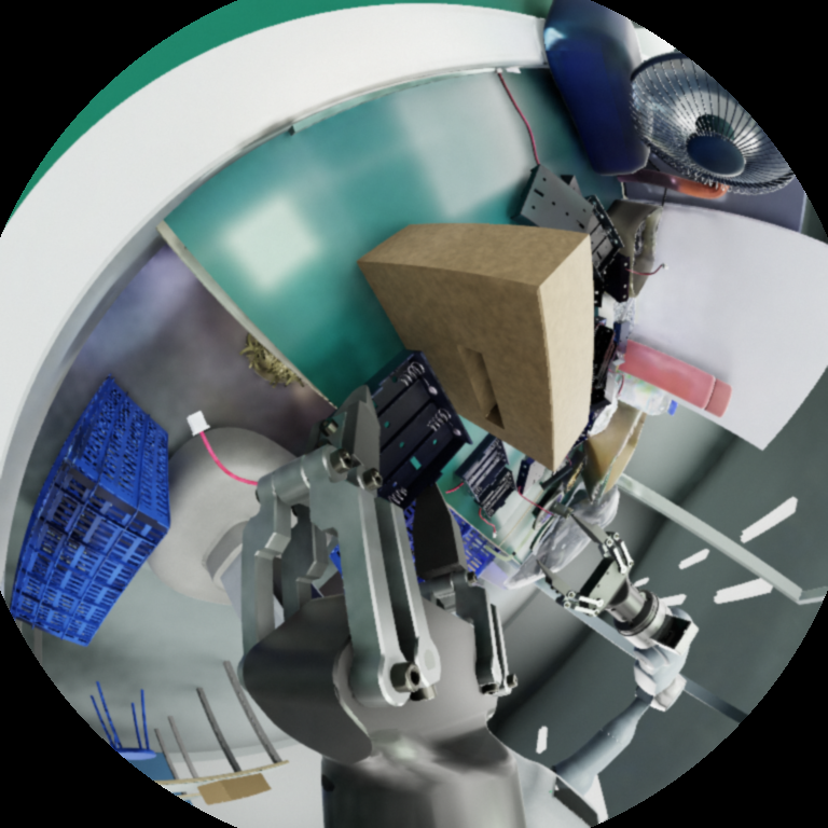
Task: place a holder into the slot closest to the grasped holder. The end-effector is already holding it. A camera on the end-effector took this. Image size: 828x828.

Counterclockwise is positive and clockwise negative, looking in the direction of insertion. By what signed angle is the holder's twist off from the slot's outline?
+13.1°
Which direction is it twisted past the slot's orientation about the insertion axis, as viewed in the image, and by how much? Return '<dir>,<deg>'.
counterclockwise,13.1
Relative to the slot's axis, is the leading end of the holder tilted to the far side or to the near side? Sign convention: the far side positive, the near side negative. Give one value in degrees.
6.3
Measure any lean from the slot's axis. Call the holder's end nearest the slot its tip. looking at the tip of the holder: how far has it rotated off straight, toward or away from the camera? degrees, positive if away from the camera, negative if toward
+6.3°
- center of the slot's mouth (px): (483, 391)
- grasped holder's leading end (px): (442, 398)
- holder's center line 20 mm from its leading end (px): (415, 425)
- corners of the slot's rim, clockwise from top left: (455, 343), (481, 353), (504, 429), (484, 418)
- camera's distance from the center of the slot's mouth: 16.6 cm
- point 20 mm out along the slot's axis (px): (459, 418)
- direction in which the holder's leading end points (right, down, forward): [0.67, -0.68, 0.30]
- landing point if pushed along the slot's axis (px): (465, 373)
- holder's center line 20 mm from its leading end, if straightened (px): (415, 426)
